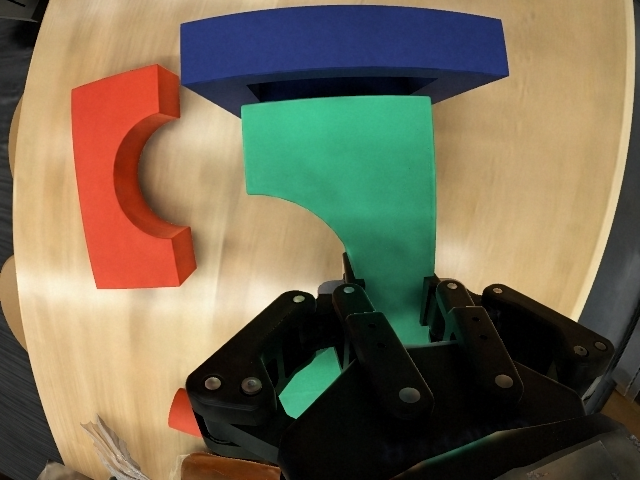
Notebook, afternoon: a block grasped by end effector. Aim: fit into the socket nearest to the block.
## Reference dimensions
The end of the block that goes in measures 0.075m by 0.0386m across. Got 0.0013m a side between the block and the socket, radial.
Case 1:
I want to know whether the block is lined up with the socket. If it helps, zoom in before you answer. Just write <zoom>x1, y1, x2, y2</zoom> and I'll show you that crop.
<zoom>160, 0, 540, 380</zoom>
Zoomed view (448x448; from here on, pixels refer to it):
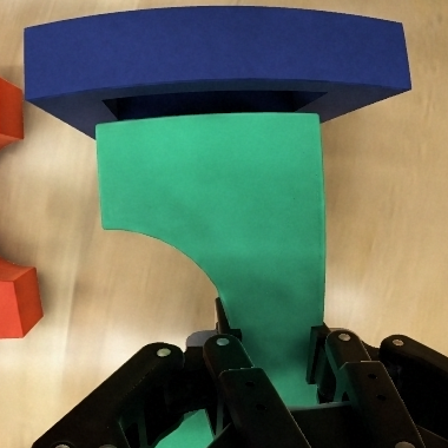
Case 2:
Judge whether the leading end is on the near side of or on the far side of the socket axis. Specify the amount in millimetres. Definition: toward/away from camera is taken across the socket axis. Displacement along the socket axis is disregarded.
Hard to tell from this view: probably between 8 mm to the near side and 2 mm to the far side. A closer look or another angle would help.
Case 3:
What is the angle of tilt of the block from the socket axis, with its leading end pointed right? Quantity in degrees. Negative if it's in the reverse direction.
0
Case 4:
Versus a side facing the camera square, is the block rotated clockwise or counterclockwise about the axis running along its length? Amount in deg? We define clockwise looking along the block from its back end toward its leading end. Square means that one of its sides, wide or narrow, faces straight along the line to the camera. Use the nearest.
Clockwise, 5°
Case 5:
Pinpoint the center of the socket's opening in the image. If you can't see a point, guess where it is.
(212, 103)
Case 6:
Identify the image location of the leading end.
(205, 121)
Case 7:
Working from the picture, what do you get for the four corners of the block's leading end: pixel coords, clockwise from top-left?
(94, 121), (319, 111), (287, 127), (112, 136)
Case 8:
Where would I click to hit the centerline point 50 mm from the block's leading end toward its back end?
(213, 253)
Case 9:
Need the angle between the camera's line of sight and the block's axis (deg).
80°
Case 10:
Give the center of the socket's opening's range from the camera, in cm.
15.4 cm
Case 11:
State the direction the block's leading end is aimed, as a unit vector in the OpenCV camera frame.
[-0.07, -0.97, -0.24]
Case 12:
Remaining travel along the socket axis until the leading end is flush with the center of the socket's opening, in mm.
8 mm
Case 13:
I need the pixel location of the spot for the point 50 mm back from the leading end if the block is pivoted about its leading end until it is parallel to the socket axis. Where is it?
(213, 253)
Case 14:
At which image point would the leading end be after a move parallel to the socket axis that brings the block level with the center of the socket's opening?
(203, 101)
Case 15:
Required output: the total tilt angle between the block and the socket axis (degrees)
0°
